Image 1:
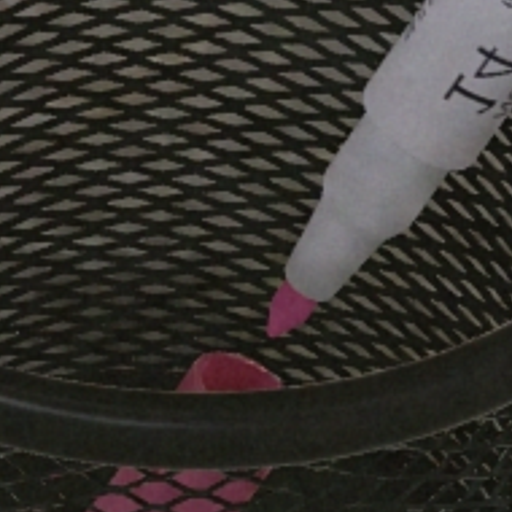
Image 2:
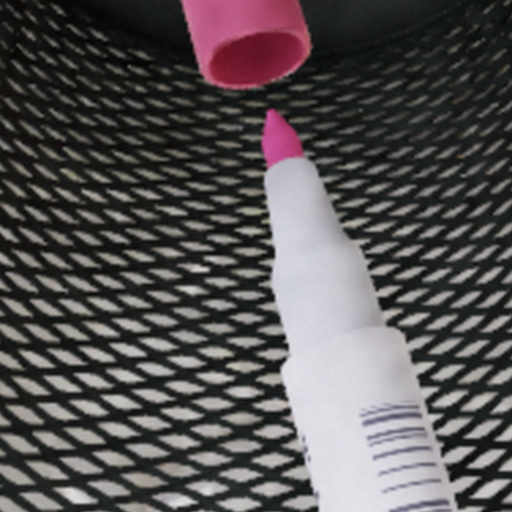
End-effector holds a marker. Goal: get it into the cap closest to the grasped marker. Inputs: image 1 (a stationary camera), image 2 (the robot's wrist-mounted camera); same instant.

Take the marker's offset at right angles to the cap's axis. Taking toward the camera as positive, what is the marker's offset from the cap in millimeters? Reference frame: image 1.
1 mm

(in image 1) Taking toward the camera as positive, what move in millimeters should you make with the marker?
-1 mm

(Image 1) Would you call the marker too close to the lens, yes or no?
Yes

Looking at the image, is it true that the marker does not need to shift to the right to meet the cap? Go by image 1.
No

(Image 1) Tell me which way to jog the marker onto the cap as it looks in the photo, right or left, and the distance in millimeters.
Right, 1 millimeter
